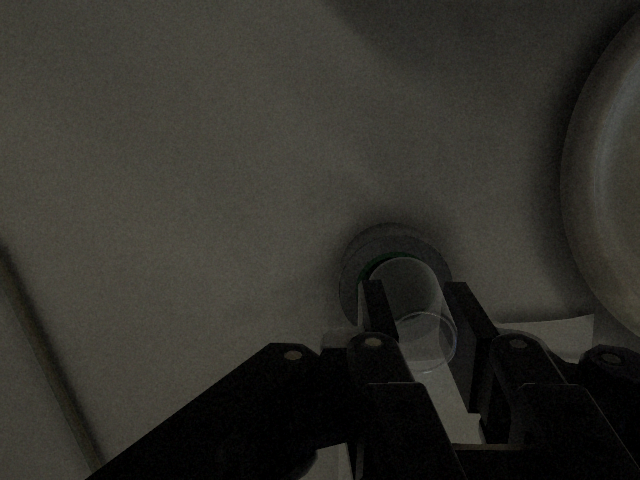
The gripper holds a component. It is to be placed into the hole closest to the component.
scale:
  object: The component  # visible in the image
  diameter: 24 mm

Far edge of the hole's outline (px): (405, 322)
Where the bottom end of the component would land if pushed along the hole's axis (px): (398, 278)
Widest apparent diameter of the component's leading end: 73 px
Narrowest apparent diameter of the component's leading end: 65 px
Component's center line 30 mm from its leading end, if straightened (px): (413, 323)
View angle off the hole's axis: 18 deg
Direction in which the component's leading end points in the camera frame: [-0.02, -0.34, 0.94]
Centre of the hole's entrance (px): (395, 290)
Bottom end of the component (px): (402, 290)

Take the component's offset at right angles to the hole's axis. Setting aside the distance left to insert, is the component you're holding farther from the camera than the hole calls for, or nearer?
Nearer

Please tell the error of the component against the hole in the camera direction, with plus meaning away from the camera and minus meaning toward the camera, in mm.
-4.4 mm
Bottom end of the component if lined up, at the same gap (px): (399, 304)
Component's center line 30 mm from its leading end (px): (418, 335)
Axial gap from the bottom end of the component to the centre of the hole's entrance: 14.4 mm

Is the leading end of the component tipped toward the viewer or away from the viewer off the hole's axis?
Toward

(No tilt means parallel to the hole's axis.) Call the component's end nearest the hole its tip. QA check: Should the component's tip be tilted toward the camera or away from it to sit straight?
The tip should be tilted 8° away from the camera.

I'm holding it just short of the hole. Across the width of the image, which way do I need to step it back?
To the left.

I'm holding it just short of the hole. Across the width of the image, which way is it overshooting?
To the right.

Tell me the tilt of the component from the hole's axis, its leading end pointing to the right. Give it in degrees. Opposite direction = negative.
-1
